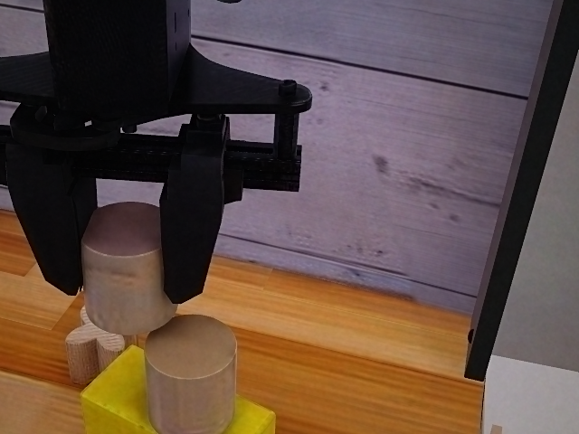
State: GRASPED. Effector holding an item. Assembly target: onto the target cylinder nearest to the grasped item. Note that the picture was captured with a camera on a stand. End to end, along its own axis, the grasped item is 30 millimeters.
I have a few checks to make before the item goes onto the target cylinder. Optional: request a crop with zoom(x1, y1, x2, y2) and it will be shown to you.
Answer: zoom(0, 124, 310, 434)
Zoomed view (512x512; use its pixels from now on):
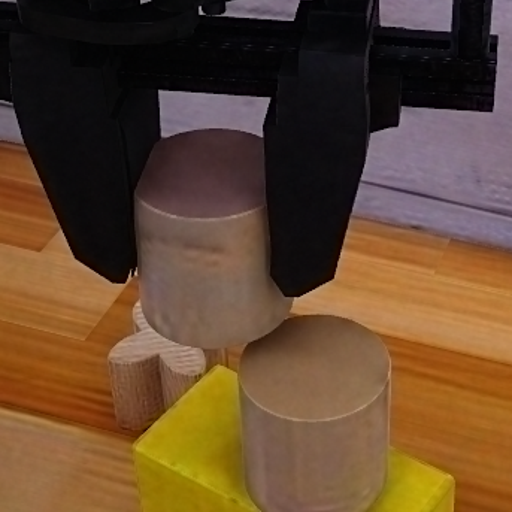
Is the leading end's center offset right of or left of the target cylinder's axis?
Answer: Left
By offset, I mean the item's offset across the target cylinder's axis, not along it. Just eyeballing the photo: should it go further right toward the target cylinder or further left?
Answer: It should go further right.
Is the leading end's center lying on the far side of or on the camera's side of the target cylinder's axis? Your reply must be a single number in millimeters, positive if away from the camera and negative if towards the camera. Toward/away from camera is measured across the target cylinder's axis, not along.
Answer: 16.3
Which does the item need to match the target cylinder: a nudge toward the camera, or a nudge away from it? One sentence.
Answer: It needs a nudge toward the camera.
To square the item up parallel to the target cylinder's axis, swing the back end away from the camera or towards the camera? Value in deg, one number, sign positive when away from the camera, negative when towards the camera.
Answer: -1
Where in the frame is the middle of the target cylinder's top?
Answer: [314, 364]
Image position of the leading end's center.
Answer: [218, 299]
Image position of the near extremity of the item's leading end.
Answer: [218, 350]
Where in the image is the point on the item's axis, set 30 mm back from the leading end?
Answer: [210, 172]
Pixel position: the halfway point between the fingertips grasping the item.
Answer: [216, 247]
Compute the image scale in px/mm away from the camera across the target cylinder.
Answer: 3.8
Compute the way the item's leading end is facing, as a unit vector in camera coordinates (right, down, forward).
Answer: [-0.06, 0.82, 0.56]
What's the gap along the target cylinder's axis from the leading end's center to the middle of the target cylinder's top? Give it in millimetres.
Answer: 3.1 mm
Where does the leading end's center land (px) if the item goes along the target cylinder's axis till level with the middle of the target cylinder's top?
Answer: [219, 311]
